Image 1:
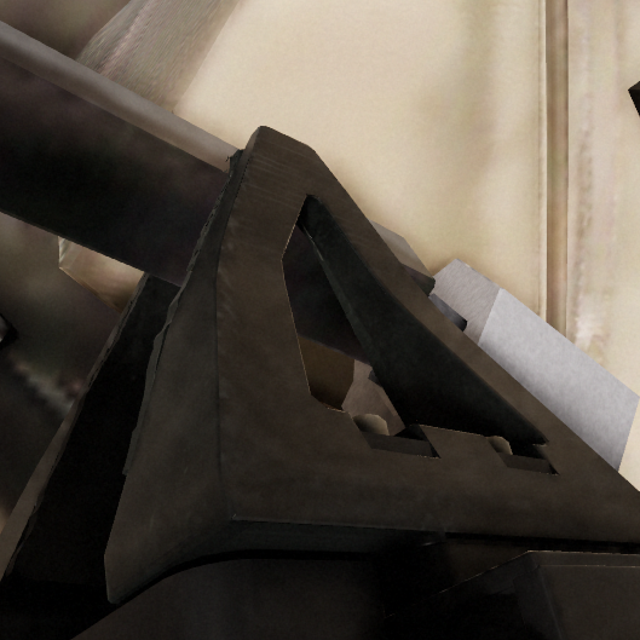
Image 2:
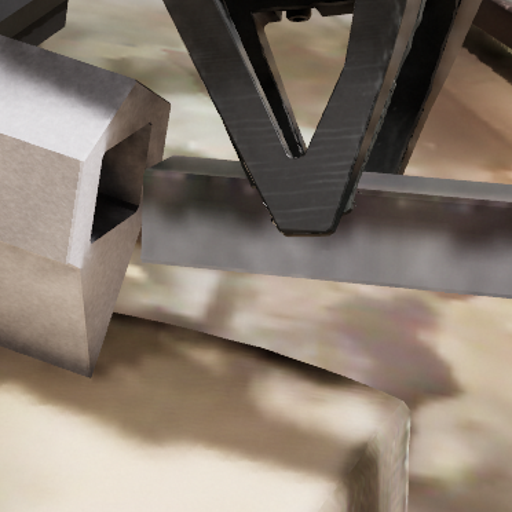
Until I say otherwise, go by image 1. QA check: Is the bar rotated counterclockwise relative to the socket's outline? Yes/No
No
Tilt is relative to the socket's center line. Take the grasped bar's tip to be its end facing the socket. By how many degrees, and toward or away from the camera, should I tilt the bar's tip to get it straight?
9.9 degrees, toward the camera.
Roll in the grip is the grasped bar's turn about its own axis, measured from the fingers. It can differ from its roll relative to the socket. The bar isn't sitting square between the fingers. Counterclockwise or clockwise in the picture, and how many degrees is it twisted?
Counterclockwise, 22.8°
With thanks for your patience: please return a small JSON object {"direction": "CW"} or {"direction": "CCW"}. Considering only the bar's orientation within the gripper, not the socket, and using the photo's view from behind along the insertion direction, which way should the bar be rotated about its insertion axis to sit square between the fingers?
{"direction": "CW"}
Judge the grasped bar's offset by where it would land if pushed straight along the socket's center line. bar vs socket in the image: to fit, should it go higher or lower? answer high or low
low
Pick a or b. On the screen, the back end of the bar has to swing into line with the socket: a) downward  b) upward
b
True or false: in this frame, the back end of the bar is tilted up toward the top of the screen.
False
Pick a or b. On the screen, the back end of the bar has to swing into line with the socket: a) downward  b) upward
b
